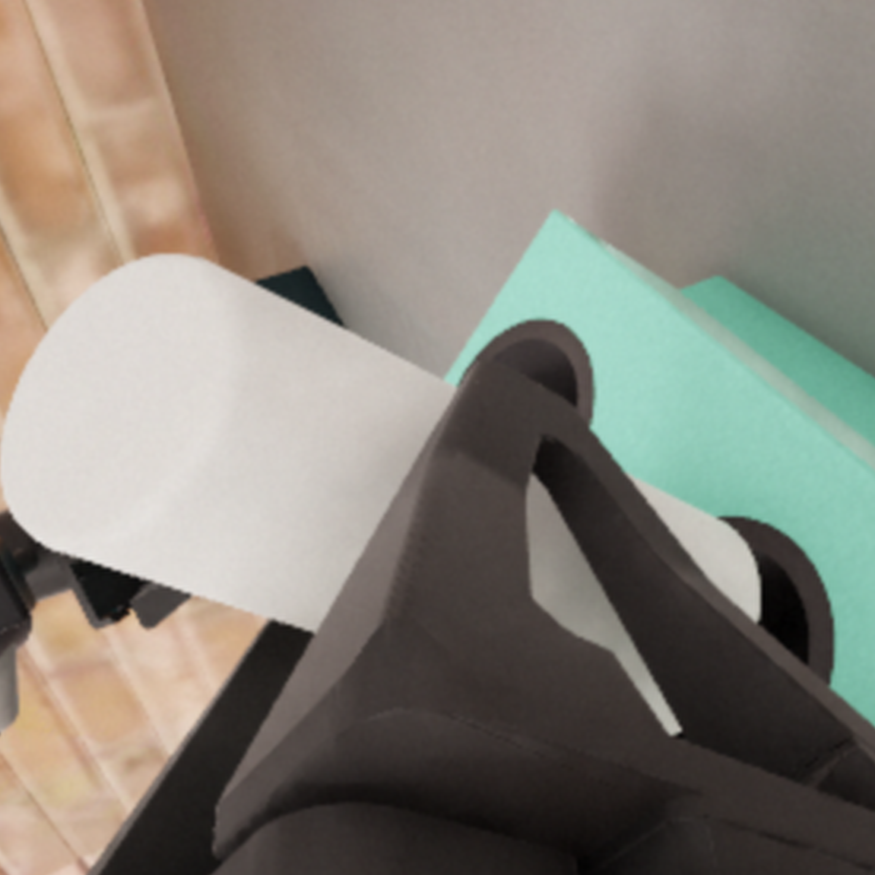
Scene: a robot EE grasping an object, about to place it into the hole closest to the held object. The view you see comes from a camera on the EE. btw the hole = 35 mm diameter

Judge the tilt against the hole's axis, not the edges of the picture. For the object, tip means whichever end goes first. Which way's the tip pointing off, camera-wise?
Toward the camera.
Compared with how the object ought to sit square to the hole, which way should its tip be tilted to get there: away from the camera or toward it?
Away from the camera
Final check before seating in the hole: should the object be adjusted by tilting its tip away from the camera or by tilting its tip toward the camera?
It should be adjusted by tilting its tip 11° away from the camera.
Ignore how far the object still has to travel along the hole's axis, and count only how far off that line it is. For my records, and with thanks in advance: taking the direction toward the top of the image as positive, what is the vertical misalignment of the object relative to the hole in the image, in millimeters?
+2.3 mm
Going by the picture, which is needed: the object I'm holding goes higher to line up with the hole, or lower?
lower
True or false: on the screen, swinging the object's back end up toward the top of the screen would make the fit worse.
True
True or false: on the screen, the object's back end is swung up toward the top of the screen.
True
